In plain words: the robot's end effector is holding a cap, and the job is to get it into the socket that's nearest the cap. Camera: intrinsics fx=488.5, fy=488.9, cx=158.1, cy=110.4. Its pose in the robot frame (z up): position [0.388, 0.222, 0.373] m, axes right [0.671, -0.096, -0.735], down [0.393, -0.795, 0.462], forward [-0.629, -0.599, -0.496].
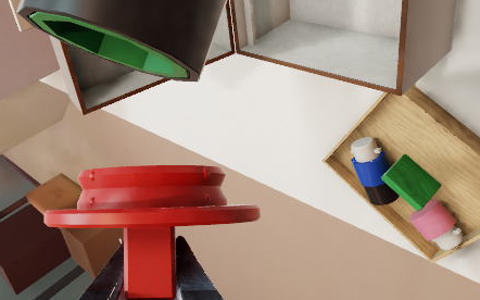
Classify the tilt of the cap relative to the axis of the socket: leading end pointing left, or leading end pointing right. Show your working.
Leading end at (151, 170)
30 mm back along its center line: (154, 283)
If it were straight, that would be at (115, 274)
The difference has a component of 37.9 px right
At about 3.66 px/mm, that's 37.9 / 3.66 = 10.4 mm
Its tail end leans asin(10.4 / 30) = 20° that way, so its leading end points left
=> Left
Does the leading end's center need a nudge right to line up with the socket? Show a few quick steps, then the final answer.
Leading end at (151, 170), socket at (110, 48)
Gap along the axis ≈ 31.5 mm
Pushed straight in, it lands at (188, 65)
Its miss has a component of 79.2 px right
Scale that way ≈ 3.31 px/mm
Offset = 79.2 / 3.31 = 23.9 mm
=> No
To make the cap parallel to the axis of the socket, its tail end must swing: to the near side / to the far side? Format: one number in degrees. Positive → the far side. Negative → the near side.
9
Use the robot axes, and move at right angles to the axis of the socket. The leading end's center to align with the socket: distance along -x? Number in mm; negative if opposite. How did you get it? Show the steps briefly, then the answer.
Move right ≈ -23.9 mm, along [0.73, -0.39, -0.57]
Move to the far side ≈ 19.6 mm, along [-0.66, -0.63, -0.41]
x: -23.9 × 0.73 + 19.6 × -0.66 = -30.4 mm
=> 30.4
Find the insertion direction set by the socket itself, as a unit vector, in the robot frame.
[-0.19, 0.67, -0.71]
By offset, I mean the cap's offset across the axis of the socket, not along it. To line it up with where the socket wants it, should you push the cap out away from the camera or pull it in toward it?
Push out
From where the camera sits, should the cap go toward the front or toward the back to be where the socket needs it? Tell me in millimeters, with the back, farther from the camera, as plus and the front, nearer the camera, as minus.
+19.6 mm
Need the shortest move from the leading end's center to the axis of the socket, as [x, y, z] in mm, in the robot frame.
[-30.3, -2.9, 5.4]
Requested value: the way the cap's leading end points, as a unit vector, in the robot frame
[-0.52, 0.67, -0.53]
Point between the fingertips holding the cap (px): (155, 245)
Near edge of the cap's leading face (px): (157, 164)
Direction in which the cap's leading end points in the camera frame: [-0.03, -0.98, 0.18]
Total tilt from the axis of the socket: 22 degrees
